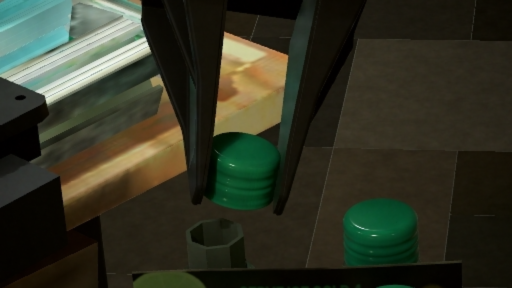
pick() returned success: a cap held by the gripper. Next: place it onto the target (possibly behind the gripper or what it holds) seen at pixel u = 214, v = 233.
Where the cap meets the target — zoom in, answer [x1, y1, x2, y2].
[130, 80, 310, 260]
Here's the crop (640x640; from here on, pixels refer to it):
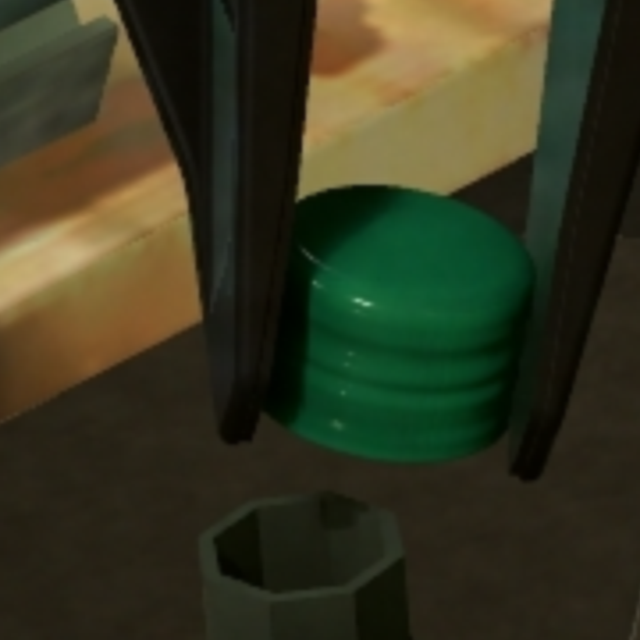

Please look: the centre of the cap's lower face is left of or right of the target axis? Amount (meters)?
Right, 0.0083 m

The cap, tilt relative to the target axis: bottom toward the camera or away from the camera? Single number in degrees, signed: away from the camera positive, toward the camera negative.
-1

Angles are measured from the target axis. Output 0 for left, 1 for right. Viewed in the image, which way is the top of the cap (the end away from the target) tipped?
1

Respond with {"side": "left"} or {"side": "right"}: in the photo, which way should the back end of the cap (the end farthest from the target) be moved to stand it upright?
{"side": "left"}
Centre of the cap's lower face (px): x=376, y=395
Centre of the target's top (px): x=300, y=545
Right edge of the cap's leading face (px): x=511, y=412
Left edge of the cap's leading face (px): x=241, y=377
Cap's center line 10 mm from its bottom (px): x=395, y=302
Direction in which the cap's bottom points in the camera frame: [-0.17, 0.88, 0.45]
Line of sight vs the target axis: 59 degrees
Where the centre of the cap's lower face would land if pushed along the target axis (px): x=388, y=539
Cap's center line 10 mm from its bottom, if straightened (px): x=369, y=302
